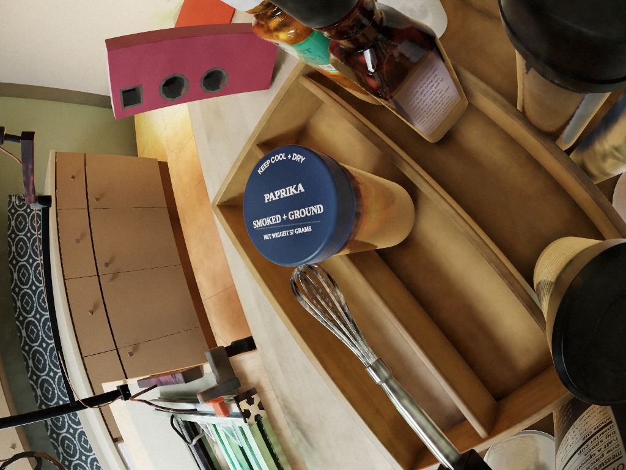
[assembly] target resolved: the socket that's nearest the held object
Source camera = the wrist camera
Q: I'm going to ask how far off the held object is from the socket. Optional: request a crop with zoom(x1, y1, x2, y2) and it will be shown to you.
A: zoom(70, 30, 460, 420)
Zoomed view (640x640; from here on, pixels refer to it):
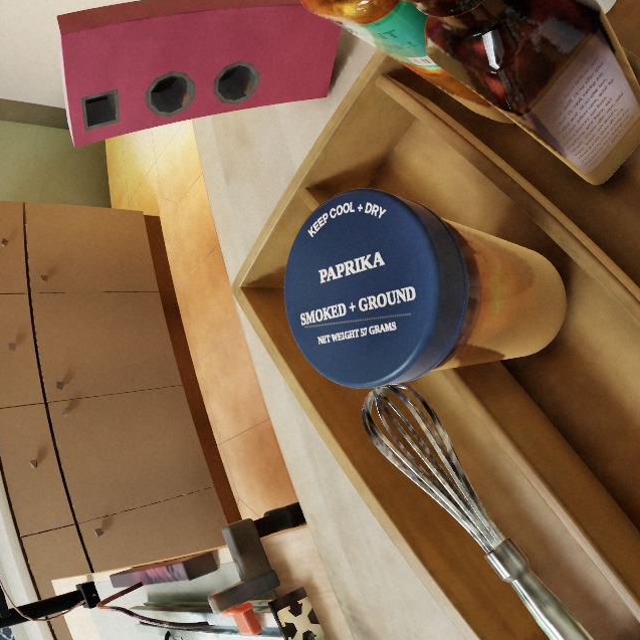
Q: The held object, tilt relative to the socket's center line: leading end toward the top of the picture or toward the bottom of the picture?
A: Down
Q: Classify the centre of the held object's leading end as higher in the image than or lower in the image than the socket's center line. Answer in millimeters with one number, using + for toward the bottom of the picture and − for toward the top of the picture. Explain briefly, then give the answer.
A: Leading end at (376, 389), socket at (170, 94)
Gap along the axis ≈ 190.5 mm
Pushed straight in, it lands at (170, 90)
Its miss has a component of 4.0 px toward the top of the picture
Scale that way ≈ 1.62 px/mm
Offset = 4.0 / 1.62 = 2.5 mm
So: -2.5
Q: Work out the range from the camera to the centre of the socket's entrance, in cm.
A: 27.5 cm
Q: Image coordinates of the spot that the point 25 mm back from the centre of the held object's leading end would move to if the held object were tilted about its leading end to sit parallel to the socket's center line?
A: (427, 459)
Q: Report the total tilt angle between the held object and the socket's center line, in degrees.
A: 3°
